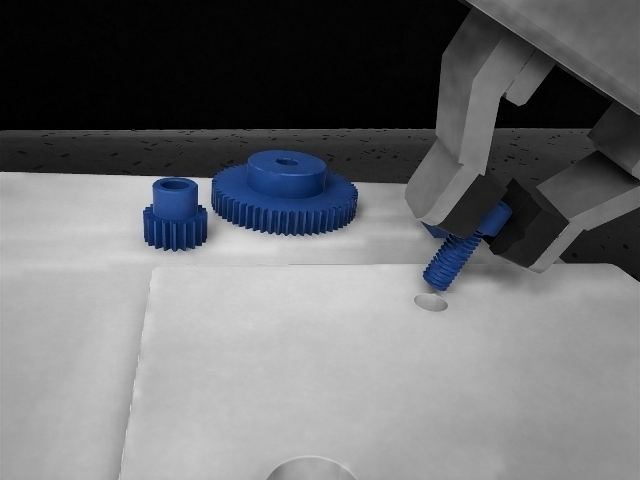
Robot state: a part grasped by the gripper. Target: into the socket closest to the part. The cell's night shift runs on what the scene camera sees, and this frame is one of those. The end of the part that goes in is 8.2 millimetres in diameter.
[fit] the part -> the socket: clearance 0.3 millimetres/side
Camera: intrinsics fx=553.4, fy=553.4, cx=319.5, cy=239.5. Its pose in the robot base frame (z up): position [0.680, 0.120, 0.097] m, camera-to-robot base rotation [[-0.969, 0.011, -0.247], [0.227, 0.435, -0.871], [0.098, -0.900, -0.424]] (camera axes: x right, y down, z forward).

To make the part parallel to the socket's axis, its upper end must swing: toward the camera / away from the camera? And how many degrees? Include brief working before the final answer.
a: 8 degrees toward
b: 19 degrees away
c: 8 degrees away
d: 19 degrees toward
If it were straight, the part would be seen about 63° from end-on
It's seen about 71° from end-on
Its upper end leans 71 - 63 = 8° away from the camera, so its leading end points toward the camera
Answer: a

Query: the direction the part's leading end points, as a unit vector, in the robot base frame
[0.37, -0.07, -0.93]

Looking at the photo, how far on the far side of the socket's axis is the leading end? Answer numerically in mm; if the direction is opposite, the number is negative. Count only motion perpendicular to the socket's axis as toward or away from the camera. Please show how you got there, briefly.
Leading end at (434, 281), socket at (431, 301)
Gap along the axis ≈ 2.6 mm
Pushed straight in, it lands at (432, 289)
Its miss has a component of 12.0 px away from the camera
Scale that way ≈ 1.73 px/mm
Offset = 12.0 / 1.73 = 6.9 mm
Answer: 6.9

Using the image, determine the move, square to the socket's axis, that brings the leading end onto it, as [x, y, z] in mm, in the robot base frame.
[3.1, 6.2, 0.0]
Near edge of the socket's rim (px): (429, 310)
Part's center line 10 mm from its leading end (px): (453, 253)
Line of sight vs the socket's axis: 60 degrees
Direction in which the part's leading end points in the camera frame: [-0.47, 0.81, 0.37]
